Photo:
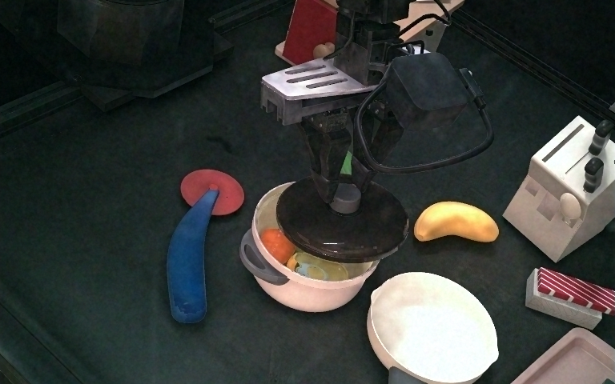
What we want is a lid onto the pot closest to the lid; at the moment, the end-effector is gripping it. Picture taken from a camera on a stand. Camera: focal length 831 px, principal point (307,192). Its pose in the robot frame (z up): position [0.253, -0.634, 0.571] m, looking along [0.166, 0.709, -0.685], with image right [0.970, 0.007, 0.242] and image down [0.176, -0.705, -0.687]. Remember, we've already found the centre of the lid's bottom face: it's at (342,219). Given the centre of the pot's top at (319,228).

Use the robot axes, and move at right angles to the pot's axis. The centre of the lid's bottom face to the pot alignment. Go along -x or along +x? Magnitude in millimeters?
-x, 15.9 mm

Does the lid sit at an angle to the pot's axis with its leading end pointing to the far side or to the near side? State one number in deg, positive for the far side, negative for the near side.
-5.4

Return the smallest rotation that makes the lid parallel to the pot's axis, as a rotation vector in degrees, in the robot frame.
[8, 8, 0]

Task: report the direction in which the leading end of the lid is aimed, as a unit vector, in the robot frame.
[0.13, -0.14, -0.98]

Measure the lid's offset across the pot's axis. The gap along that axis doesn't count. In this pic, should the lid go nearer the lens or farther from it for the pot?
Nearer

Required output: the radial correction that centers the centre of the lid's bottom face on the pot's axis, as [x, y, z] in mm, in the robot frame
[-15.9, -1.4, 0.0]

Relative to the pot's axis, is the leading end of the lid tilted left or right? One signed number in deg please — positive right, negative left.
9.5

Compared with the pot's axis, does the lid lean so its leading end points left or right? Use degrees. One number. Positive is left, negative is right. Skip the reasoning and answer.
-9.5

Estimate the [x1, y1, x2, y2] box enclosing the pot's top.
[254, 180, 383, 282]

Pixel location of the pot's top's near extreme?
(300,276)

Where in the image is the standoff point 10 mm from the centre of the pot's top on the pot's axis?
(322,221)

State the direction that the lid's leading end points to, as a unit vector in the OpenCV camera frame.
[-0.11, 0.79, 0.60]

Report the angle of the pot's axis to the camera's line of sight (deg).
44.7°

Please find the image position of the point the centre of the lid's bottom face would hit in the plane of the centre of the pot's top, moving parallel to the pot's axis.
(337,230)
